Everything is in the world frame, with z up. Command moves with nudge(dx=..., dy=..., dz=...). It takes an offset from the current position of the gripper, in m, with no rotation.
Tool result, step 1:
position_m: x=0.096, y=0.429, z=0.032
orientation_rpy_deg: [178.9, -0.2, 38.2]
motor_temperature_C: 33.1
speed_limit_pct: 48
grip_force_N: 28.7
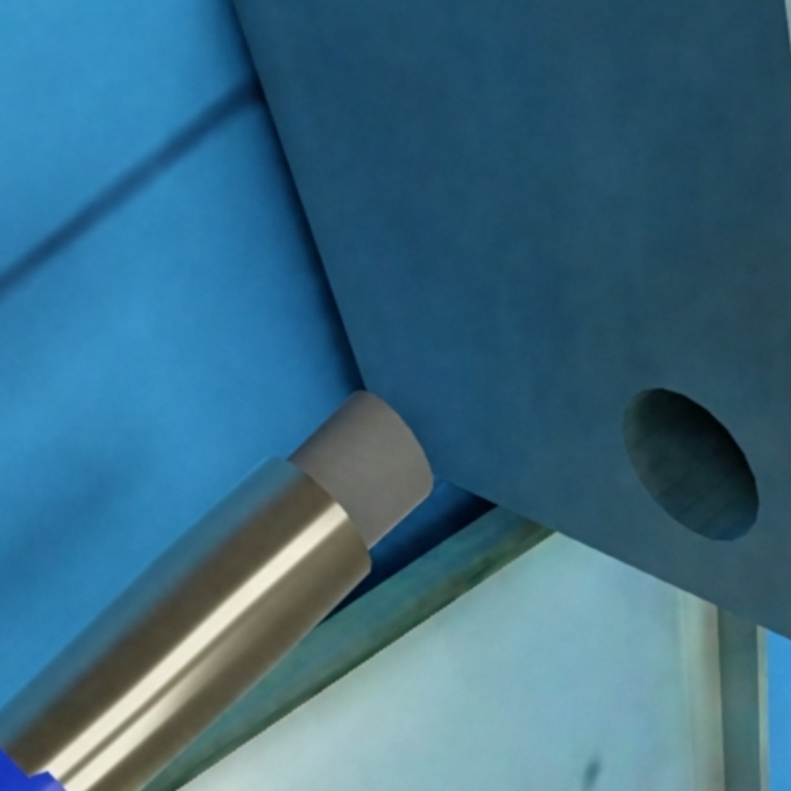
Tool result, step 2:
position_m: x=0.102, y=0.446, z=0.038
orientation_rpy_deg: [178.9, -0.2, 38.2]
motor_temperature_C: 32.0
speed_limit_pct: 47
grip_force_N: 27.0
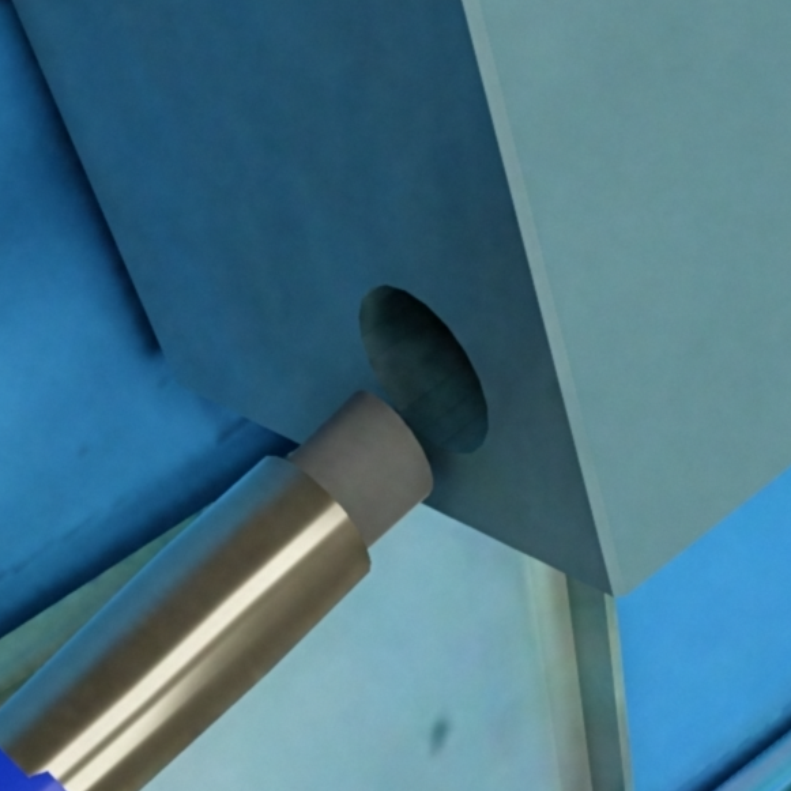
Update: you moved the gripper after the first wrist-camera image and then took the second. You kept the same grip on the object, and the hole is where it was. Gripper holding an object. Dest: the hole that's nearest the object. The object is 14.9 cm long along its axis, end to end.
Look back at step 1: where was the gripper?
x=0.096, y=0.429, z=0.032

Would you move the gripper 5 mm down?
nudge(dx=0.000, dy=0.000, dz=-0.005)

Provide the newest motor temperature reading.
32.0 C
